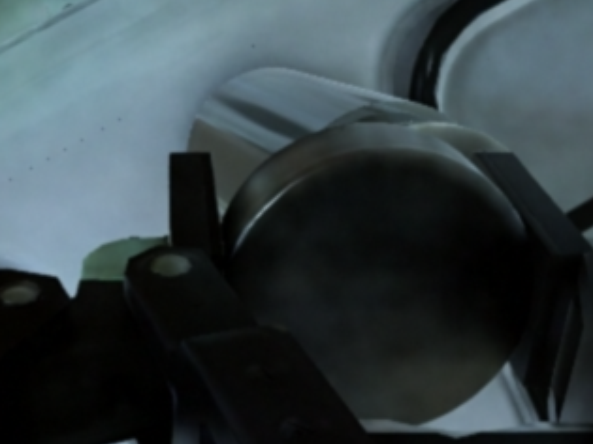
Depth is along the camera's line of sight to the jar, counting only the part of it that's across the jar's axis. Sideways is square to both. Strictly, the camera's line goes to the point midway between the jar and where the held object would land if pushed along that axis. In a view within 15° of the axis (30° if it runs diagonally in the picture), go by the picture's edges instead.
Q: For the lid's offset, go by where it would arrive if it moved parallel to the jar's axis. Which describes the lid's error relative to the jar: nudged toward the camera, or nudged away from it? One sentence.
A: It's nudged toward the camera.
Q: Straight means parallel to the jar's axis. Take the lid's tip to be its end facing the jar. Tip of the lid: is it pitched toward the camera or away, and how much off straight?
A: Away, 5°
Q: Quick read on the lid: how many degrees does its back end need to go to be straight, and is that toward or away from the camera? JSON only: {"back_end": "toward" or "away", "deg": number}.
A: {"back_end": "away", "deg": 5}
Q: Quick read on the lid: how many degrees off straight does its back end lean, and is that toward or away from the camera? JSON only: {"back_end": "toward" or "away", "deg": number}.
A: {"back_end": "toward", "deg": 5}
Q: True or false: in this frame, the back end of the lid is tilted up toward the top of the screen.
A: False
